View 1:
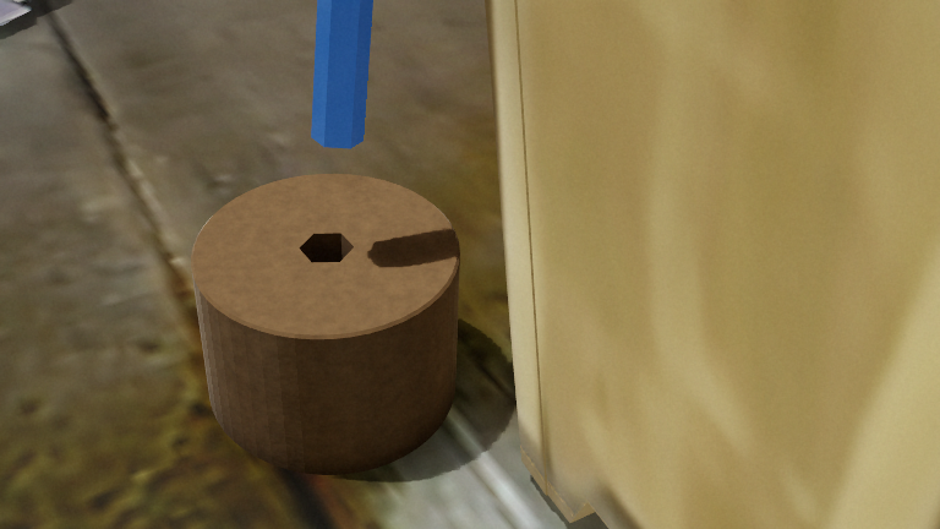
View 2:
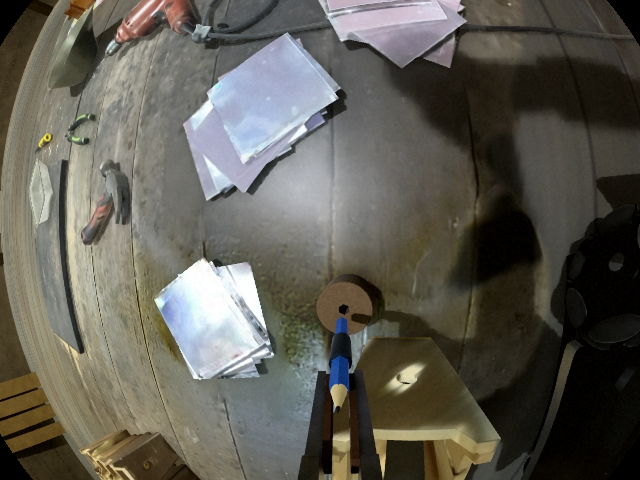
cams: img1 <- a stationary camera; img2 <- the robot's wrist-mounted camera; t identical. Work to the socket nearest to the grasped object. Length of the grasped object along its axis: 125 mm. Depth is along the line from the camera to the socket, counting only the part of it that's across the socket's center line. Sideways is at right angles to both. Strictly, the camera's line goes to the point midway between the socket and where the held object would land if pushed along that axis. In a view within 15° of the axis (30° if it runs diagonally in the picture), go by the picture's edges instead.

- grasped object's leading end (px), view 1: [337, 138]
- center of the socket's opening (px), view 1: [326, 247]
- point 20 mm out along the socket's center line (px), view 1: [322, 160]
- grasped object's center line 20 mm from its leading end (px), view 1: [343, 31]
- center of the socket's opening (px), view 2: [343, 309]
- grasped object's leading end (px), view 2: [342, 322]
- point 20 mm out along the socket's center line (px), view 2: [340, 317]
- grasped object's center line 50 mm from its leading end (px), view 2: [341, 343]
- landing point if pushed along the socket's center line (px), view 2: [346, 311]
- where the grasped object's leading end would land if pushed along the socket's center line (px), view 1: [342, 250]
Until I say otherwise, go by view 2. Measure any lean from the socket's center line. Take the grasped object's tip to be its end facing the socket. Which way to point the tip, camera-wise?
Toward the camera.
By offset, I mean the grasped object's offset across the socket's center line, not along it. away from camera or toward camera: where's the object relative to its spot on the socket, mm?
away from camera, 1.1 mm
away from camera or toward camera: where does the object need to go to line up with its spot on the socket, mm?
toward camera, 1.1 mm
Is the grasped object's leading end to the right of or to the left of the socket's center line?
right
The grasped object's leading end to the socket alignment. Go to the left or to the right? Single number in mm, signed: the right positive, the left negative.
-2.9
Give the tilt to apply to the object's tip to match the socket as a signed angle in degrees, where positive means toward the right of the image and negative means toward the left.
+5°
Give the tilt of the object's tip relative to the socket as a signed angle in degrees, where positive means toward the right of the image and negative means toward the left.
-5°
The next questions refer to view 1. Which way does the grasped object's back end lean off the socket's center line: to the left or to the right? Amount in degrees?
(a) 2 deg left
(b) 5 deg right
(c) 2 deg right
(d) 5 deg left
b
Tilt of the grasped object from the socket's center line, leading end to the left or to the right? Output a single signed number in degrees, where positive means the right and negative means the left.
-5
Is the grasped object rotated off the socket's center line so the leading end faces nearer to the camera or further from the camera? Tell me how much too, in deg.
nearer, 10 deg
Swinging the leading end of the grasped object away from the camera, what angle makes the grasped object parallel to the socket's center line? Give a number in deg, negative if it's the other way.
10
